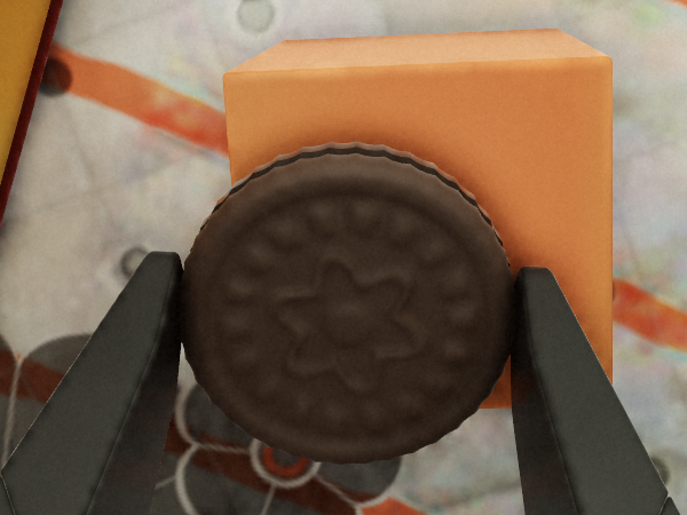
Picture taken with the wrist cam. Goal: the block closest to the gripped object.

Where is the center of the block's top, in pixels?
[423, 245]

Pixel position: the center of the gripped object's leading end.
[349, 292]

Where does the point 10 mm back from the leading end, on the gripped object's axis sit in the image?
[347, 325]

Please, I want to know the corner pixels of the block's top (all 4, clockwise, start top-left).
[219, 71], [615, 54], [615, 408], [248, 418]

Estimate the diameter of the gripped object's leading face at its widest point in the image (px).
322

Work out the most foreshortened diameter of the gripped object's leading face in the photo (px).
290

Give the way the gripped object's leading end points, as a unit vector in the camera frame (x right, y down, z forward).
[-0.02, -0.29, 0.96]

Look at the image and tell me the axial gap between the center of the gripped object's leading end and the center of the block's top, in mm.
7.9

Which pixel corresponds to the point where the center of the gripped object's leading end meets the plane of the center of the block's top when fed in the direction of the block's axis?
[354, 274]

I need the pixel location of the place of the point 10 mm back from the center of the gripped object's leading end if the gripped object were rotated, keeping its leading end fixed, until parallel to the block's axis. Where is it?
[343, 319]

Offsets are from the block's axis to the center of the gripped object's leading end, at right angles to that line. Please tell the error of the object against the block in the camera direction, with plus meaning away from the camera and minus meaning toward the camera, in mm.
+6.3 mm

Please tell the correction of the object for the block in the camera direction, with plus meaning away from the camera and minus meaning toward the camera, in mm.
-6.3 mm

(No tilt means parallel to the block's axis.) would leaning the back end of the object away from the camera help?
no

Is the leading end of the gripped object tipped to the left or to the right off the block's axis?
Left

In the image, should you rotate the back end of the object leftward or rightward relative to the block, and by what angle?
Leftward, 4°

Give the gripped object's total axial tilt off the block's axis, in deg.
6
